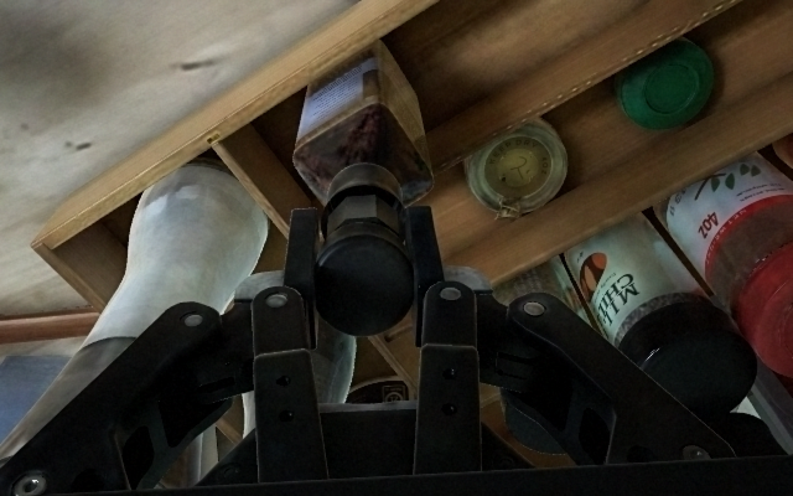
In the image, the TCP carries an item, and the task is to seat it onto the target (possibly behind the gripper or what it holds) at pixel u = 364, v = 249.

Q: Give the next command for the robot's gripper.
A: Tilt the item's rear end 16° to the far side, pivoting on its leading end. Shift the item 2.6 mm to the near side. Then guide it straight on.
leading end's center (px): (363,268)
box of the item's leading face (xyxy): [315, 221, 410, 313]
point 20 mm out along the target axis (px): (364,288)
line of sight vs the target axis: 30°
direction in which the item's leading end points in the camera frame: [-0.06, -0.25, 0.97]
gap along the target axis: 5.9 mm
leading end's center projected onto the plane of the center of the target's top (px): (363,257)
